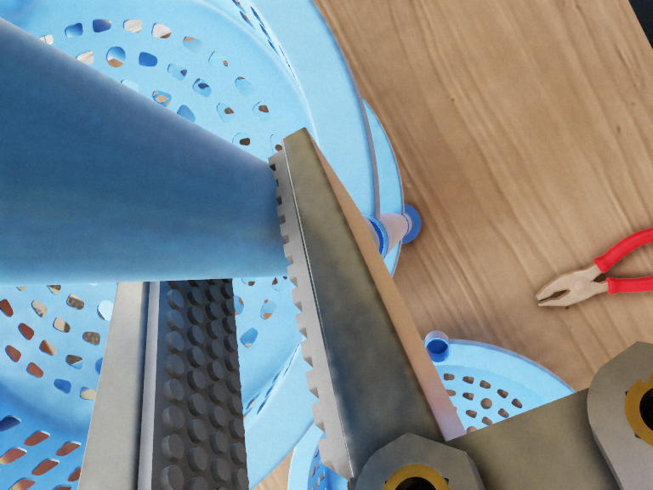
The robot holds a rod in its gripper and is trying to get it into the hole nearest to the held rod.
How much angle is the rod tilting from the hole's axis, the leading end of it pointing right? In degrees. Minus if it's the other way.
+4

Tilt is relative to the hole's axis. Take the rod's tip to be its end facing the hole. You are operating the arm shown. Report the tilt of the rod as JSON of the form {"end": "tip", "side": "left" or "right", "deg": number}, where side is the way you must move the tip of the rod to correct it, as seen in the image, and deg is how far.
{"end": "tip", "side": "left", "deg": 4}

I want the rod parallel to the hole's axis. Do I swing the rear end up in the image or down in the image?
down

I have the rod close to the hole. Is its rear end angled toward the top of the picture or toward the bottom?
Top

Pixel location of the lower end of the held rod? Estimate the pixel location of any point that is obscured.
(356,244)

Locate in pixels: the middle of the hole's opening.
(357,242)

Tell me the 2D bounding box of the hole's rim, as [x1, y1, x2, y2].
[331, 216, 383, 268]

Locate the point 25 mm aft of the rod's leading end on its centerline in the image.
(341,240)

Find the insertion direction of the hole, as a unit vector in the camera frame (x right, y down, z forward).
[0.18, -0.06, 0.98]

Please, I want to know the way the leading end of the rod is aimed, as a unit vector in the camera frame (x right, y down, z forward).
[0.25, 0.05, 0.97]

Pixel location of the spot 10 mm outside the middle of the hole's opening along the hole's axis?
(354,244)

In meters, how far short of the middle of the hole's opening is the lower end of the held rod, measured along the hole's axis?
Can't tell exactly from nearly end-on: roughly 0.000 to 0.008 m. A side view would help.

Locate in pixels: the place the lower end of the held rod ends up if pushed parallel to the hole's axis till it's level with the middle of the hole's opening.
(357,244)

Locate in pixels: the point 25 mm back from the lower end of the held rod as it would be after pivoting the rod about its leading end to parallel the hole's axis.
(346,249)

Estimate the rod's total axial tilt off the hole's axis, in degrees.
7
